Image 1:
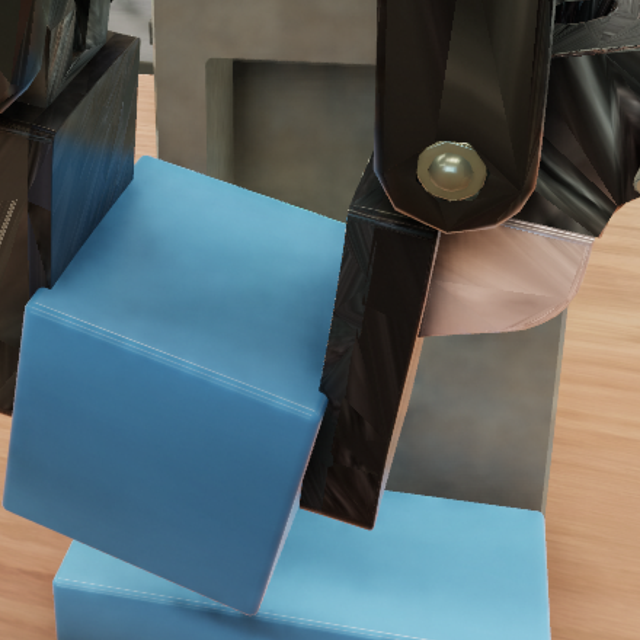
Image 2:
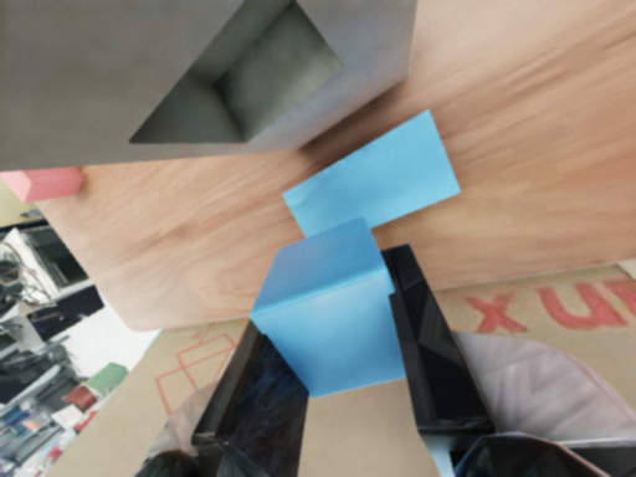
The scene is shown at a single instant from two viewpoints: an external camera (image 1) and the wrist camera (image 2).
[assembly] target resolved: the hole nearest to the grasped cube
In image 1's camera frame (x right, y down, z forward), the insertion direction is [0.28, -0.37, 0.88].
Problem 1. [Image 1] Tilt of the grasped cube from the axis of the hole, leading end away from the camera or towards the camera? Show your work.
If it were straight, the grasped cube would be seen about 30° from end-on
It's seen about 40° from end-on
Its tail end leans 40 - 30 = 10° away from the camera, so its leading end points towards the camera
Final answer: Towards
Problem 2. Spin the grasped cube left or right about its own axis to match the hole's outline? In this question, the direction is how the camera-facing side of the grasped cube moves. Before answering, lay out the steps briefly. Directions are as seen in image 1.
Across its leading end, its midline runs from (124, 250) to (359, 337)
Matched to the hole, that would run from (124, 274) to (363, 313)
So it's rolled about 14° right
Final answer: Left
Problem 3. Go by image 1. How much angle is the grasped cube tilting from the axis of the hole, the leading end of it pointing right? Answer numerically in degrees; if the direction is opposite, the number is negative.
3
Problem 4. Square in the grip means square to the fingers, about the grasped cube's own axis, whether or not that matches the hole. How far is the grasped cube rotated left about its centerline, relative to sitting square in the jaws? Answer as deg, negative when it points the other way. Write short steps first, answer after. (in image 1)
Across its leading end, its midline runs from (124, 250) to (359, 337)
Square in the fingers, that would run from (123, 260) to (362, 327)
So it's rolled about 6° right
Final answer: -6
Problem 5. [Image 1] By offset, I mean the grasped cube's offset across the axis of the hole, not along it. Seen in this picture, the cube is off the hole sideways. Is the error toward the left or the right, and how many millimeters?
Toward the left, 4.4 mm
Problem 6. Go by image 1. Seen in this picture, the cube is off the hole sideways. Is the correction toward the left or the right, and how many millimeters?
Toward the right, 4.4 mm
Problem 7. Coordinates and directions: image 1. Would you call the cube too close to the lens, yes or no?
No
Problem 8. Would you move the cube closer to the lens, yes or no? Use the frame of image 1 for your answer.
Yes
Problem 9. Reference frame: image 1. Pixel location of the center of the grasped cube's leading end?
(239, 293)
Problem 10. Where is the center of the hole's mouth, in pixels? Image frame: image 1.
(324, 179)
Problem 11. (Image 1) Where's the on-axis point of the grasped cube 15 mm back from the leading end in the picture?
(195, 373)
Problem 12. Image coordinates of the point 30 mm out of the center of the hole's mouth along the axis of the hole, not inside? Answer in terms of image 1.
(288, 273)
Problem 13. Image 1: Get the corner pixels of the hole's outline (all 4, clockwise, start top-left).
(205, 56), (456, 68), (441, 299), (208, 276)
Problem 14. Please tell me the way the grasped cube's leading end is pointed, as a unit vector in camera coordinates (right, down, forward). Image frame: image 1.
[0.38, -0.49, 0.79]
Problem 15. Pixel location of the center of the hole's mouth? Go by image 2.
(252, 99)
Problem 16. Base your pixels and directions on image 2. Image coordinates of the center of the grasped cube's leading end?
(315, 255)
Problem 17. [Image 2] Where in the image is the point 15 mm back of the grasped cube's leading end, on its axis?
(338, 300)
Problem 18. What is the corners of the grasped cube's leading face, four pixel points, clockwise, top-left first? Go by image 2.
(276, 248), (363, 214), (387, 268), (245, 316)
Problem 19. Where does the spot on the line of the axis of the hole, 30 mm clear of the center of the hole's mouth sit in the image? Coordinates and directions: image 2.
(320, 228)
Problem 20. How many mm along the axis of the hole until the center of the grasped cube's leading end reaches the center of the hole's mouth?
35.8 mm
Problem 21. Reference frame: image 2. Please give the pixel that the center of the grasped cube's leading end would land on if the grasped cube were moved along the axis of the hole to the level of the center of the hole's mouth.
(237, 113)
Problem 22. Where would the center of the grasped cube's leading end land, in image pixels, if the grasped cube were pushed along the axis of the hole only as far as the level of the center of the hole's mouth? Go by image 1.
(291, 177)
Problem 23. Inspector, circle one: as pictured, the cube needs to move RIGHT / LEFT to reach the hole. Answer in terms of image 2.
Right
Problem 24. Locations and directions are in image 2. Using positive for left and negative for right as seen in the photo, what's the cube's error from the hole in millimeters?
+4.1 mm
